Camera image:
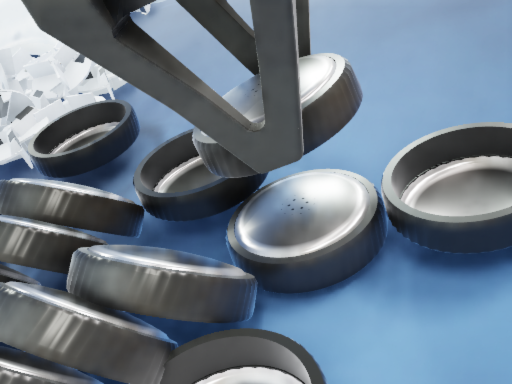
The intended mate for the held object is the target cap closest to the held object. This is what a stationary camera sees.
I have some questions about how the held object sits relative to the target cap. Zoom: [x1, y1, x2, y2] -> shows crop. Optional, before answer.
[140, 20, 420, 300]
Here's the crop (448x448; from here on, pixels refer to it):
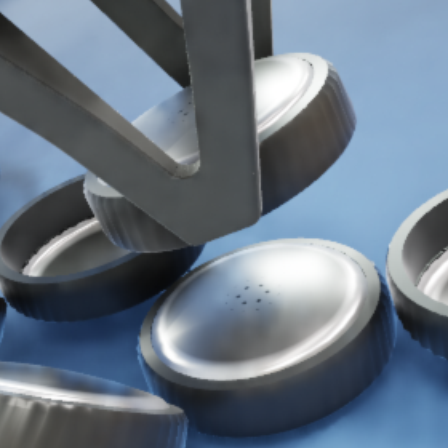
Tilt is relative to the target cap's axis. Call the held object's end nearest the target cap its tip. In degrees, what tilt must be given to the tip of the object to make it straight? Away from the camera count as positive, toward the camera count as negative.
+5.4°
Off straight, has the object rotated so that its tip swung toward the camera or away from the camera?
Toward the camera
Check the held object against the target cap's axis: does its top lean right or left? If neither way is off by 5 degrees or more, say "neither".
left
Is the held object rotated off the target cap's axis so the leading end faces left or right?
right
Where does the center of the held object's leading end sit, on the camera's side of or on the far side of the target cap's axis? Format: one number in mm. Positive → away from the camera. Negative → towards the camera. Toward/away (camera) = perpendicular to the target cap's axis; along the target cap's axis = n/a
4
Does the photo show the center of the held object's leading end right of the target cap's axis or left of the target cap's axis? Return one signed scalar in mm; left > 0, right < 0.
-3
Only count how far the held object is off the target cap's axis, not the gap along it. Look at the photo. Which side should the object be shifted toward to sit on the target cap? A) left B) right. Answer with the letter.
A
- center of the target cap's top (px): (252, 294)
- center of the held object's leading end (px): (229, 173)
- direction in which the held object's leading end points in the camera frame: [0.44, 0.80, 0.41]
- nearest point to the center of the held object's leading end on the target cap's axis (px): (217, 186)
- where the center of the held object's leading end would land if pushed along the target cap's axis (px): (263, 280)
